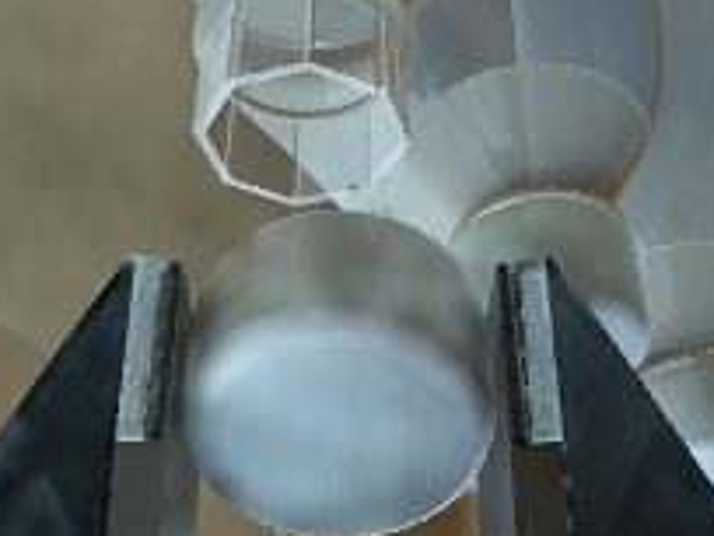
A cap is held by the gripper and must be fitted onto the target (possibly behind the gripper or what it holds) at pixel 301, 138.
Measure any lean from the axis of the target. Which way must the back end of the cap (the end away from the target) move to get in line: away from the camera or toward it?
Away from the camera
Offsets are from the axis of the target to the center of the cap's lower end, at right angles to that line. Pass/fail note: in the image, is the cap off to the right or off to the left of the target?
Off to the right
